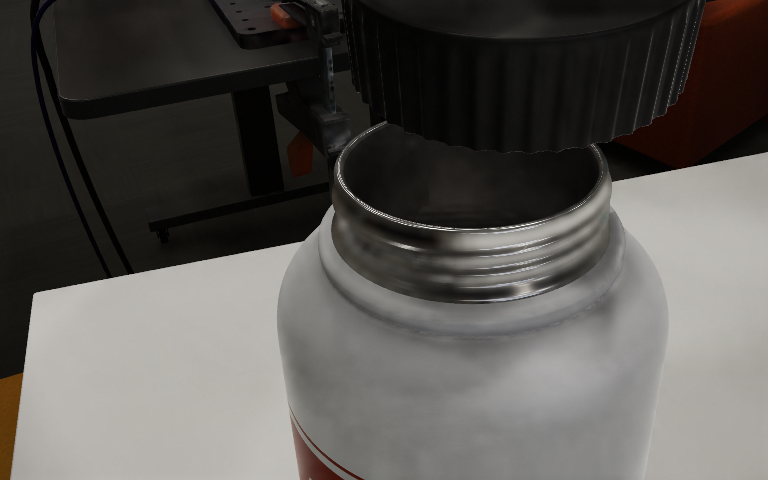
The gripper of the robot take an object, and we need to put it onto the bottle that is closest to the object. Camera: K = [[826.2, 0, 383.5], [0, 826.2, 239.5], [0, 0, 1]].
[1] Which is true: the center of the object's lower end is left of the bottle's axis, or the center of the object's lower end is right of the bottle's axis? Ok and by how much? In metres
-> 0.0090 m right

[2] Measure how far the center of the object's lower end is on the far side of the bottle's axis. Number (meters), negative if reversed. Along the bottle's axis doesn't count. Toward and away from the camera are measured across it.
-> +0.0089

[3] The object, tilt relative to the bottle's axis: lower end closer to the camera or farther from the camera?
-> farther

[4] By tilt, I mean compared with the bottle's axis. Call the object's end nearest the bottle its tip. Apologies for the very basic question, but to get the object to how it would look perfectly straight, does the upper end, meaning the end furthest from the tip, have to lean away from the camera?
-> Yes

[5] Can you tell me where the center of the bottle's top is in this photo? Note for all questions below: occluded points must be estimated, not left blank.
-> (469, 159)

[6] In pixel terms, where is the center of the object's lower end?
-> (514, 63)

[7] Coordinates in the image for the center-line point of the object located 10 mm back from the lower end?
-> (516, 18)

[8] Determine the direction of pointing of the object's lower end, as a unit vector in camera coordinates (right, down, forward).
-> [0.06, 0.77, 0.64]

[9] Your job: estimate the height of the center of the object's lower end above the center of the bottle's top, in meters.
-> 0.0178

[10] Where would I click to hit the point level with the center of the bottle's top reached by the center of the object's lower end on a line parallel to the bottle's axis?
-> (511, 141)

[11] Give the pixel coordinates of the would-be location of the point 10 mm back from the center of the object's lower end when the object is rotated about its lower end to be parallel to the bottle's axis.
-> (516, 15)

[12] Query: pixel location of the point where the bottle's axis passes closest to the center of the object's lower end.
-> (469, 79)
